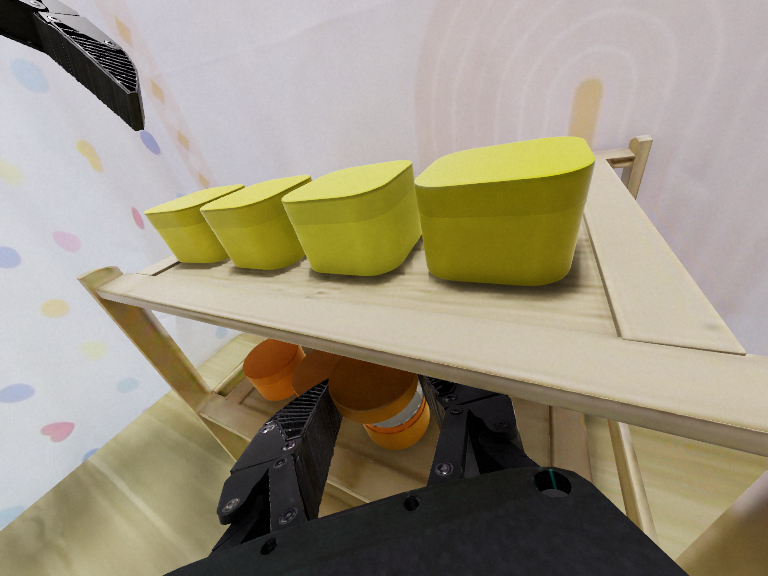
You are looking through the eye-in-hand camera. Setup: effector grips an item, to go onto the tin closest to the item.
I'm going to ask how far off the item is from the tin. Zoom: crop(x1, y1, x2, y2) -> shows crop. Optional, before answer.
crop(250, 280, 470, 500)
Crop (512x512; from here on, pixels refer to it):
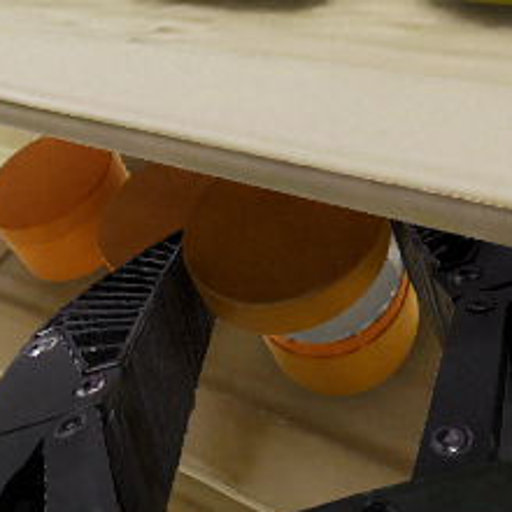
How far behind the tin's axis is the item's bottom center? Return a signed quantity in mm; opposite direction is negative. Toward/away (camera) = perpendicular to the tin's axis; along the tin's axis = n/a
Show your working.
Bottom at (292, 239), tin at (323, 262)
Gap along the axis ≈ 32.9 mm
Pushed straight on, it lands at (318, 309)
Its miss has a component of 41.1 px toward the viewer
Scale that way ≈ 2.99 px/mm
Offset = 41.1 / 2.99 = 13.7 mm
So: -13.7
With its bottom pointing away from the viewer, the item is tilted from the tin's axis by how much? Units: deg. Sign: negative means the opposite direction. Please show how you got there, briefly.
If it were straight, the item would be seen about 38° from end-on
It's seen about 42° from end-on
Its tail end leans 42 - 38 = 4° away from the viewer, so its bottom points toward the viewer
So: -4
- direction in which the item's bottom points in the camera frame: [0.23, 0.84, 0.49]
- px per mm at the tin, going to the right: 3.3
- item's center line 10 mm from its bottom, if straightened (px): (282, 215)
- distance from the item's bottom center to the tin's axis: 15.1 mm
